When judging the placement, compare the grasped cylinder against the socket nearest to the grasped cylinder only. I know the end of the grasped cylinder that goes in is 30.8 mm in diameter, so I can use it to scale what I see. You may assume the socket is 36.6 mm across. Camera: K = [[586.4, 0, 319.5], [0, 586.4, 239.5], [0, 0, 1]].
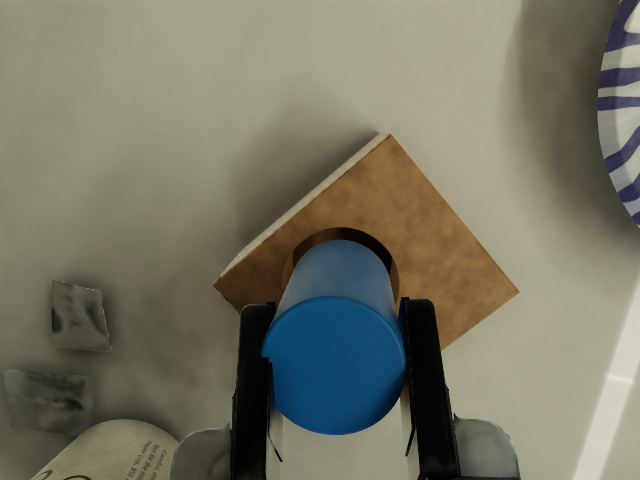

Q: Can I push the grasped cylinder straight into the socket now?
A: Yes. It's lined up and straight, so guide it straight in.
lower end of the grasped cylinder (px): (340, 288)
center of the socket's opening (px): (340, 285)
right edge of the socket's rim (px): (399, 288)
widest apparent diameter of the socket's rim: 117 px
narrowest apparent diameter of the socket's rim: 113 px
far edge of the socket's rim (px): (337, 340)
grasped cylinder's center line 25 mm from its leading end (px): (339, 313)
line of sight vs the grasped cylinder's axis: 15 degrees
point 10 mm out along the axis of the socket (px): (340, 294)
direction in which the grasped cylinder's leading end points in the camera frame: [0.05, -0.18, 0.98]
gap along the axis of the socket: 4.9 mm
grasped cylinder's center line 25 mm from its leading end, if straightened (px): (339, 314)
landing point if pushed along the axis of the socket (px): (341, 284)
